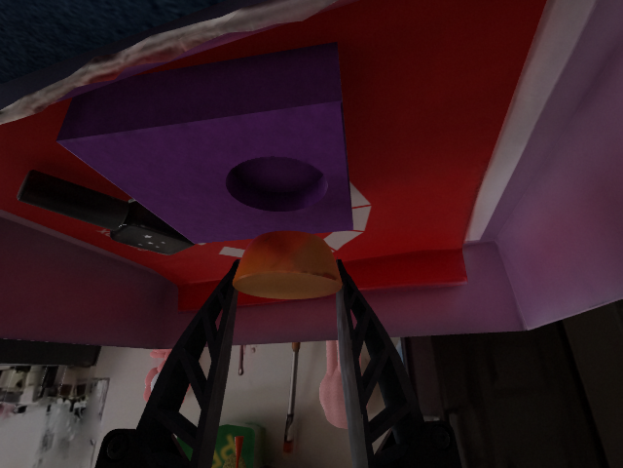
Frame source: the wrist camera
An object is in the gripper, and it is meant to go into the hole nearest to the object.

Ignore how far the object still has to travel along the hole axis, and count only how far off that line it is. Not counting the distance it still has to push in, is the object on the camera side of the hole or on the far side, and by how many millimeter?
On the far side, 9 mm.
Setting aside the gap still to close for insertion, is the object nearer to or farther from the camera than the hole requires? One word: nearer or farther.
farther
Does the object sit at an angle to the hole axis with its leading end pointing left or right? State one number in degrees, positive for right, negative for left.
1.1
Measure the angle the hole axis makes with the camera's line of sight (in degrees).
58.0°
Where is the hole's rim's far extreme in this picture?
(277, 211)
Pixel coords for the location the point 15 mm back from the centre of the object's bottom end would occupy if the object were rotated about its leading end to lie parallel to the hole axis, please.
(289, 283)
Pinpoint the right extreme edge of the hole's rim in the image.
(327, 189)
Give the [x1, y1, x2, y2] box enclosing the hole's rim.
[225, 156, 327, 211]
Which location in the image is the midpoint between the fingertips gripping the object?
(289, 249)
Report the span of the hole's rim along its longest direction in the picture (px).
102 px
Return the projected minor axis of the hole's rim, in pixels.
55 px
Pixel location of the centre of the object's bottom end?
(289, 245)
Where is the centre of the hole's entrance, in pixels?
(277, 188)
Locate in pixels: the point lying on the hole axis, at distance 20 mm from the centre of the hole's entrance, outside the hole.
(276, 235)
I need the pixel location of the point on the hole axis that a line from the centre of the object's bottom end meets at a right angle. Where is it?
(276, 236)
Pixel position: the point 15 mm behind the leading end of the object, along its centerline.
(288, 283)
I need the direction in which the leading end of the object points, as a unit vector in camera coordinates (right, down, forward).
[0.00, -0.92, 0.40]
